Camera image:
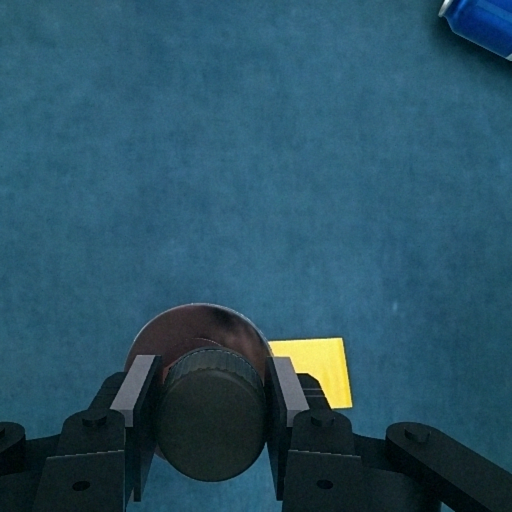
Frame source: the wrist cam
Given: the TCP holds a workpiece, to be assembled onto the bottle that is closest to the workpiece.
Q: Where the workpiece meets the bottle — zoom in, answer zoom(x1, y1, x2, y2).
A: zoom(120, 270, 340, 490)
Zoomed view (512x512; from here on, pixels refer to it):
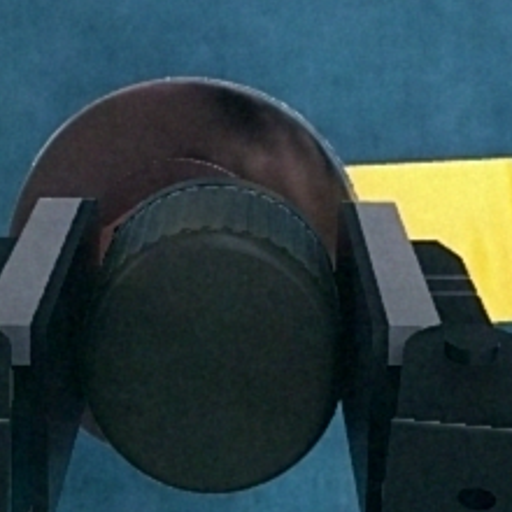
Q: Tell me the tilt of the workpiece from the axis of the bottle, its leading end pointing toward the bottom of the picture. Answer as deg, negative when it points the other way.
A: -17
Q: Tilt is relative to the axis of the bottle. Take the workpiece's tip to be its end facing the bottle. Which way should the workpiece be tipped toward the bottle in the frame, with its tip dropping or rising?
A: dropping
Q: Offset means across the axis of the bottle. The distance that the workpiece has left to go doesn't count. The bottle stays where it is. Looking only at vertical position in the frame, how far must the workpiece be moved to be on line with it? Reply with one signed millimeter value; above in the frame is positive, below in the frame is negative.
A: +2.3 mm
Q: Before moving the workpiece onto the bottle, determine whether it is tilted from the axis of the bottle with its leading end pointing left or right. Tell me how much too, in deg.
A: right, 1 deg
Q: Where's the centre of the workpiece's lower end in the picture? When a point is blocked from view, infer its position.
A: x=218, y=298
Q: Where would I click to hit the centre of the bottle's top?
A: x=176, y=277
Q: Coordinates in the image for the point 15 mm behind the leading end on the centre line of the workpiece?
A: x=214, y=349
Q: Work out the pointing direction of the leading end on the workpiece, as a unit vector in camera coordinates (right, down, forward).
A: [-0.05, -0.11, 0.99]
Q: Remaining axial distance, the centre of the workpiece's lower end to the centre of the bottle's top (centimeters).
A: Unclear from nearly end-on: roughly 0.10 to 1.80 cm. A look from the side would help.
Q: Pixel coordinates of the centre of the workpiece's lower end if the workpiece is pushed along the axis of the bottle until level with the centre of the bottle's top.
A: x=217, y=295
